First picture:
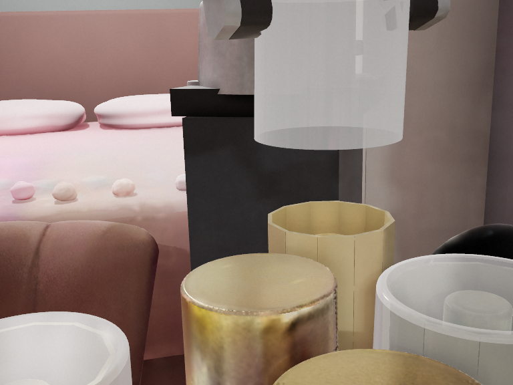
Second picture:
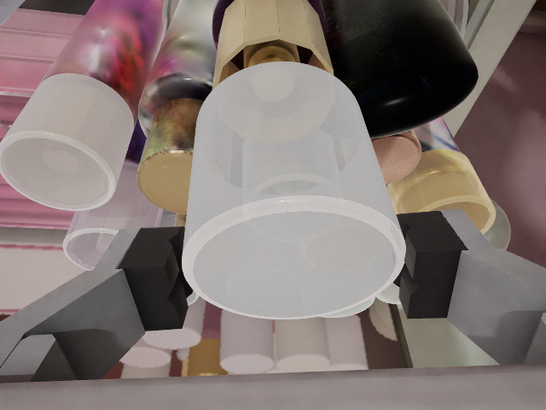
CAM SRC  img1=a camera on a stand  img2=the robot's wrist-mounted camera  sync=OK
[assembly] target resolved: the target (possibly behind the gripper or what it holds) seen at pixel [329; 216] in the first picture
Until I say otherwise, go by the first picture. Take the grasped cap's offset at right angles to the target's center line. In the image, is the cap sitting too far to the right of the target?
No

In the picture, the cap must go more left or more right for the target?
More right

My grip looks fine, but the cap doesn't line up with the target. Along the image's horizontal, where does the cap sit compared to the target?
To the left of it.

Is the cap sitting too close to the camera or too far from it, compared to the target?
Too far
